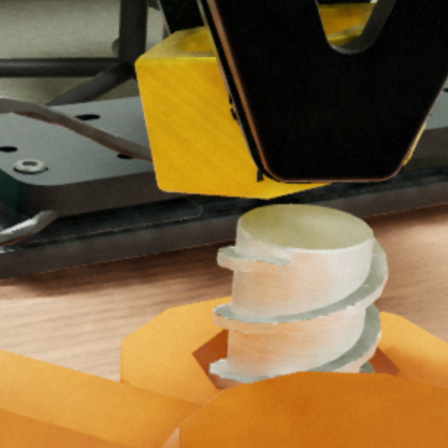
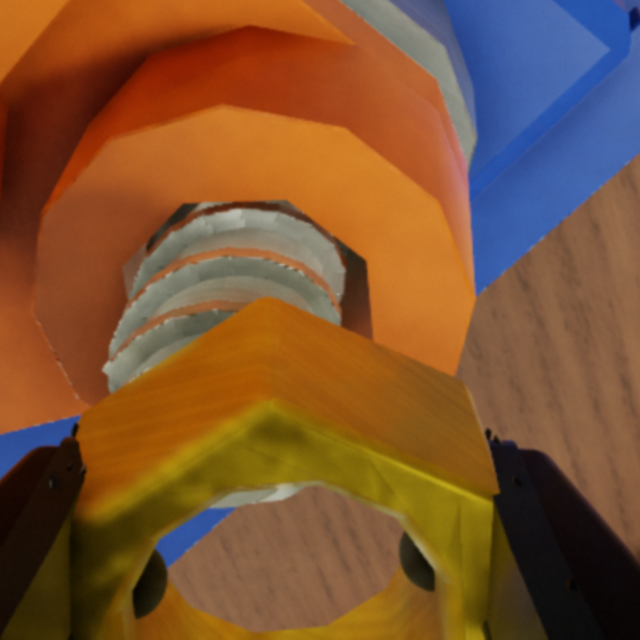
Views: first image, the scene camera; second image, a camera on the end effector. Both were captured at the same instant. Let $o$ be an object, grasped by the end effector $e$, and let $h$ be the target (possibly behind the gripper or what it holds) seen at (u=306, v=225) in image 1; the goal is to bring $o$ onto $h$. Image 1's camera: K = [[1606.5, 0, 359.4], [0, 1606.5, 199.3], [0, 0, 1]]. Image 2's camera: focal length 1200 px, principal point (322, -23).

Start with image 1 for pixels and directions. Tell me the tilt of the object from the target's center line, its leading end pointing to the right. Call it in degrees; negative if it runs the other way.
14
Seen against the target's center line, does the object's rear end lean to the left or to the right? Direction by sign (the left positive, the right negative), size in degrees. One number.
14
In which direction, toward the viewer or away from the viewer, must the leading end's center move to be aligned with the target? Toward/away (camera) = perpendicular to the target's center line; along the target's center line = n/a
Toward
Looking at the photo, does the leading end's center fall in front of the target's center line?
No
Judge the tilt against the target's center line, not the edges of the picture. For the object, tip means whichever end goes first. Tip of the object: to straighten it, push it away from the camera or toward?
Away
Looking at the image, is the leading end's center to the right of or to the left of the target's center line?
Left
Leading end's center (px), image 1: (296, 160)
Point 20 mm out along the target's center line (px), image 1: (319, 59)
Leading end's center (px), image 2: (281, 499)
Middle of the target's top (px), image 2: (207, 437)
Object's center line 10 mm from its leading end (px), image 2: (284, 585)
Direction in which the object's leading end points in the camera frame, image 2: [-0.05, -0.17, 0.98]
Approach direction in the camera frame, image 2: [0.08, -0.37, 0.93]
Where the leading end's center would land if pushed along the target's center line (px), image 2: (289, 444)
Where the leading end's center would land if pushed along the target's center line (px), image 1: (292, 205)
